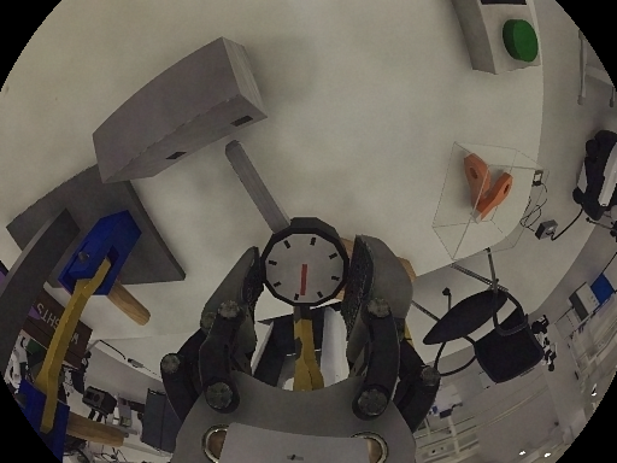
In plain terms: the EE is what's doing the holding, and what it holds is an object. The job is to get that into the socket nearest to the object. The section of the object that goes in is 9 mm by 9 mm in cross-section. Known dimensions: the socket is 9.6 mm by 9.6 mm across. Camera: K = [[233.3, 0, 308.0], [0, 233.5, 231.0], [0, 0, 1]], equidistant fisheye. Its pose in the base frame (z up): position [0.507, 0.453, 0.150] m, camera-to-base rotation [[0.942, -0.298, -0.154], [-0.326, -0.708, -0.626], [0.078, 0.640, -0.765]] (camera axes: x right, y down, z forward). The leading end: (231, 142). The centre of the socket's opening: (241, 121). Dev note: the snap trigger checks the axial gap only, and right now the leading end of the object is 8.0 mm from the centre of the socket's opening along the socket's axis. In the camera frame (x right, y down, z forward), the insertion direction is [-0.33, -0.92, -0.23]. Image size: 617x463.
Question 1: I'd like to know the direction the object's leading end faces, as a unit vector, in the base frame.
[-0.18, 0.91, -0.37]
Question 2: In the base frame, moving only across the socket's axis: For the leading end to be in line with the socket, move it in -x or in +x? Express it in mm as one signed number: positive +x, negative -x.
9
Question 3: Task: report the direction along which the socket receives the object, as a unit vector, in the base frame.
[0.00, 0.90, -0.44]
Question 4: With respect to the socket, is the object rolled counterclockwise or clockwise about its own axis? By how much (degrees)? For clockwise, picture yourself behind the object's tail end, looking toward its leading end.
Hard to tell from this view: probably between 21° clockwise and 10° counterclockwise. A closer look or another angle would help.
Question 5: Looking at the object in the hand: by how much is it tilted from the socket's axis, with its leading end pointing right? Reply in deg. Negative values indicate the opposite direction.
-11
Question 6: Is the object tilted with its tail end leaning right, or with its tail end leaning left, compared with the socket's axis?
Right
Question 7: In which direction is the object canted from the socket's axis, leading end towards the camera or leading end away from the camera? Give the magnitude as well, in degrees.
0°
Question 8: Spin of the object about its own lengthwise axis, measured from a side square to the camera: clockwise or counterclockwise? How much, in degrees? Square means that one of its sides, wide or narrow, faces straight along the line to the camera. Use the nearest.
Unclear from this view: probably between 2° clockwise and 29° counterclockwise. I'd look again from closer, or from another side.
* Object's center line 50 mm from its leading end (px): (282, 227)
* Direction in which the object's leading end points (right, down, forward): [-0.50, -0.83, -0.25]
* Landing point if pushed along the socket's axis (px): (226, 128)
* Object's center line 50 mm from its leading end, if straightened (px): (265, 236)
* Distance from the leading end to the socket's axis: 9 mm
